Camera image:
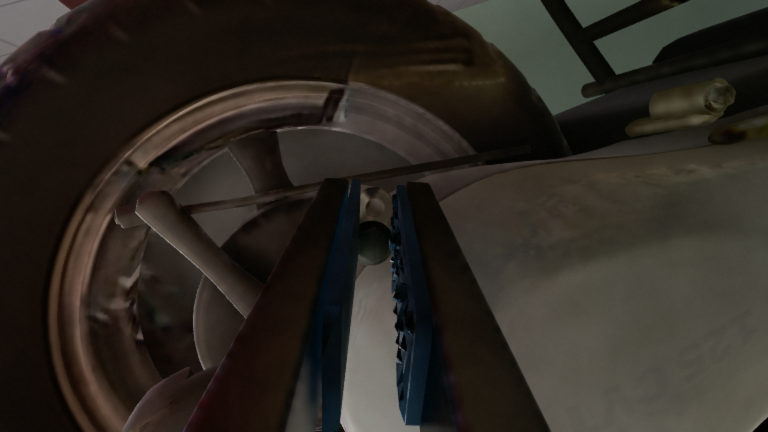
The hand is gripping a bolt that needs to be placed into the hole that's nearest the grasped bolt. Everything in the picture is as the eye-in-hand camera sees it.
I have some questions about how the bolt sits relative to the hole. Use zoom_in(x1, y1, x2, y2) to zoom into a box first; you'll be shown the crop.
zoom_in(300, 180, 400, 280)
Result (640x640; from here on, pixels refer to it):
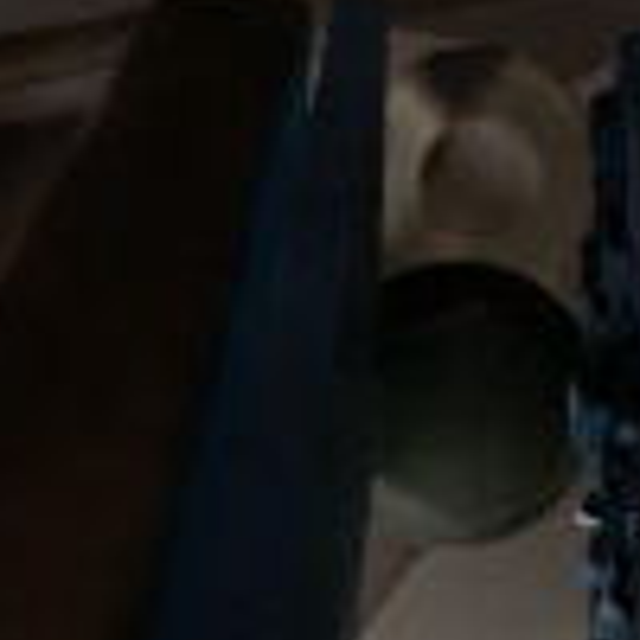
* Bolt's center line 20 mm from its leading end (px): (423,353)
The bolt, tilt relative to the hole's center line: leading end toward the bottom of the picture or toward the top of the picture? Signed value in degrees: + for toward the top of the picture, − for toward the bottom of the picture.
-1.0
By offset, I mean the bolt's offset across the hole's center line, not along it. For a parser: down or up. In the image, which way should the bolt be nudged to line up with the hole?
up
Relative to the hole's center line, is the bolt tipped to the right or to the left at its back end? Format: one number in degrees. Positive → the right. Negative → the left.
-6.3
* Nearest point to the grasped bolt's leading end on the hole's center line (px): (502,184)
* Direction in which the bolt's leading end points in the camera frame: [-0.15, -0.10, 0.98]
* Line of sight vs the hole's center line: 14.4°
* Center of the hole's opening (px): (478,175)
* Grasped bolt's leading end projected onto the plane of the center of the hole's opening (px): (367,286)
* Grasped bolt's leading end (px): (387,300)
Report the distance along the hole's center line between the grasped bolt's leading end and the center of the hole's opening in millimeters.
Unclear when looking along the axis: probably 0 to 12 mm. A side view would help.
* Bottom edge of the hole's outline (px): (478,230)
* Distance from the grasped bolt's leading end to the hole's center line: 9.2 mm
